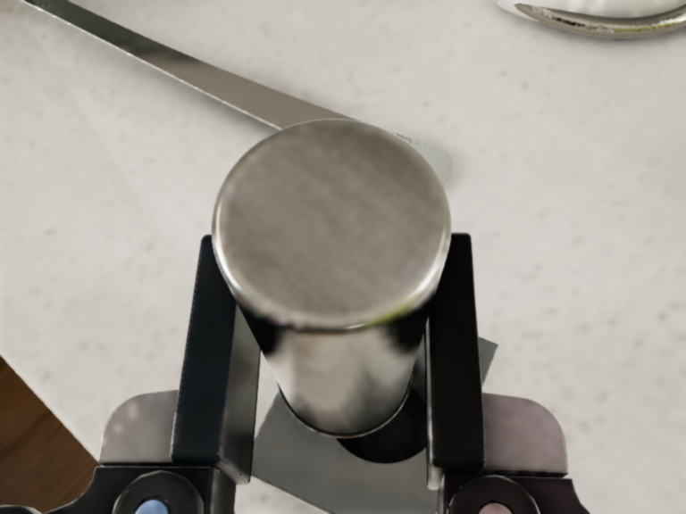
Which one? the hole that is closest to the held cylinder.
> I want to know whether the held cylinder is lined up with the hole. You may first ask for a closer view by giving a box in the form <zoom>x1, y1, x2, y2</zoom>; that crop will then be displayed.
<zoom>220, 114, 620, 514</zoom>
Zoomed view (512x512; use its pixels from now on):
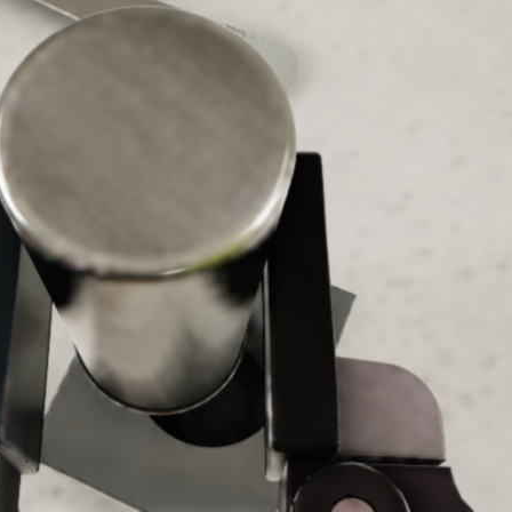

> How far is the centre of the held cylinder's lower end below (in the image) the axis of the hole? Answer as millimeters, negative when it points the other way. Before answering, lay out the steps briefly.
Leading end at [159, 327], hole at [209, 367]
Gap along the axis ≈ 27.1 mm
Pushed straight in, it lands at [163, 358]
Its miss has a component of 9.8 px toward the top of the picture
Scale that way ≈ 4.56 px/mm
Offset = 9.8 / 4.56 = 2.1 mm
Answer: -2.1

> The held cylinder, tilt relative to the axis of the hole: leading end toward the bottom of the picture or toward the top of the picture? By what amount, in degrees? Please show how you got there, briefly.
Leading end at [159, 327]
50 mm back along its center line: [151, 236]
If it were straight, that would be at [147, 234]
The difference has a component of 2.2 px toward the bottom of the picture
At about 6.94 px/mm, that's 2.2 / 6.94 = 0.3 mm
Its back end leans asin(0.3 / 50) = 0° that way
Answer: 0°

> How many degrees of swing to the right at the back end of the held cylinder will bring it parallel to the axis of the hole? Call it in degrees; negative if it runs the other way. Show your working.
Leading end at [159, 327]
50 mm back along its center line: [151, 236]
If it were straight, that would be at [147, 234]
The difference has a component of 4.5 px to the right
At about 7.39 px/mm, that's 4.5 / 7.39 = 0.6 mm
Its back end leans asin(0.6 / 50) = 1° that way, so its leading end points to the left
Answer: -1

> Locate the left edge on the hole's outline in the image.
[133, 368]

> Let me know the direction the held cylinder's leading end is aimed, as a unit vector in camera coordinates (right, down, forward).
[0.02, 0.41, 0.91]

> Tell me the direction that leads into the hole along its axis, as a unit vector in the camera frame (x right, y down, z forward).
[0.04, 0.41, 0.91]

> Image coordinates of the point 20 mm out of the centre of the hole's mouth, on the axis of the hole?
[212, 346]

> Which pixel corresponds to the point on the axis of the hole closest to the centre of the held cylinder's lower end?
[213, 337]
